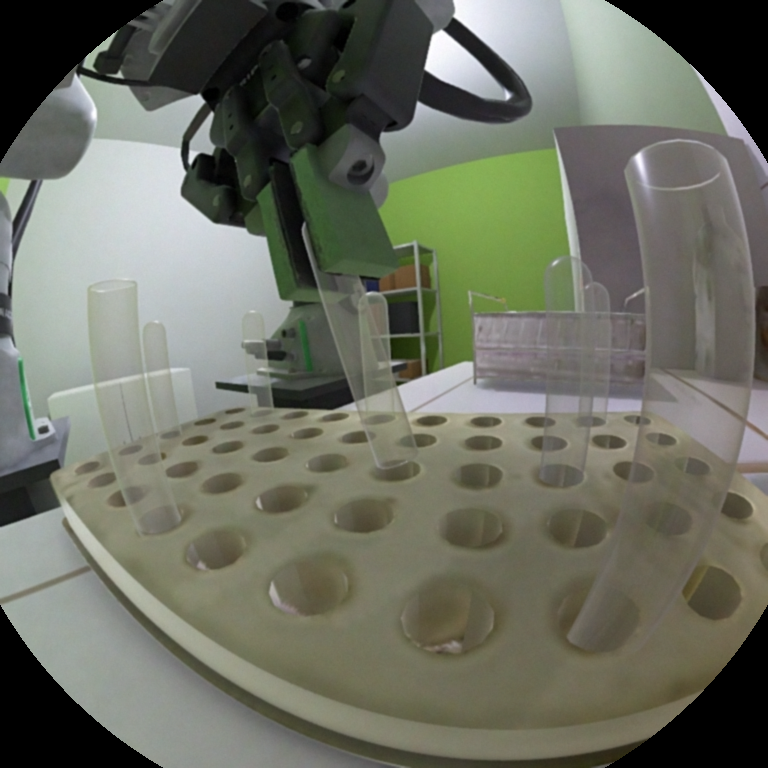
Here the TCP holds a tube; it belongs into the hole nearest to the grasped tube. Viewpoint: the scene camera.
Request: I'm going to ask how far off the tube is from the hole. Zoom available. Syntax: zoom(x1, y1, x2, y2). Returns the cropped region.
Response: zoom(270, 340, 510, 580)
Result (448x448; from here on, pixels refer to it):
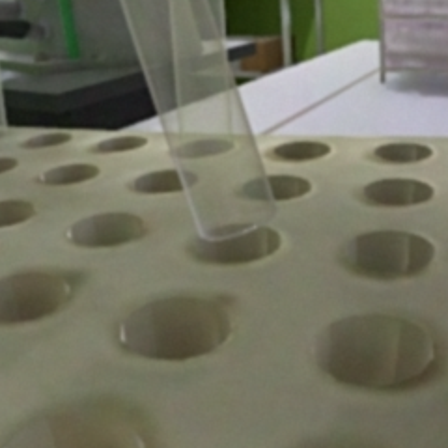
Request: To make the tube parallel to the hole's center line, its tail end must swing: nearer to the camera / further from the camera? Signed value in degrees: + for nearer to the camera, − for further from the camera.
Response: 10
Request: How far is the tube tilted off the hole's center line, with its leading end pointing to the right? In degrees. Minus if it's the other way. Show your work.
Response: Leading end at [239, 225]
30 mm back along its center line: [169, 18]
If it were straight, that would be at [225, 5]
The difference has a component of 59.1 px to the left
At about 7.61 px/mm, that's 59.1 / 7.61 = 7.8 mm
Its tail end leans asin(7.8 / 30) = 15° that way, so its leading end points to the right
Answer: 15
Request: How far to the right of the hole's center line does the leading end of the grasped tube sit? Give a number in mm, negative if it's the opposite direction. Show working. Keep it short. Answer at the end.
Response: Leading end at [239, 225], hole at [238, 241]
Gap along the axis ≈ 2.7 mm
Pushed straight in, it lands at [240, 242]
Its miss has a component of 2.0 px to the right
Scale that way ≈ 7.15 px/mm
Offset = 2.0 / 7.15 = 0.3 mm
Answer: 0.3
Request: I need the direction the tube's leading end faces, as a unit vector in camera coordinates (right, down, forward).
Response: [0.32, 0.95, 0.00]
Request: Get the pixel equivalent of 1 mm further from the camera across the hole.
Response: 3.1
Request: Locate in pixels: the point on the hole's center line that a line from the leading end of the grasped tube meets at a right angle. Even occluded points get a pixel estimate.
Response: [237, 224]
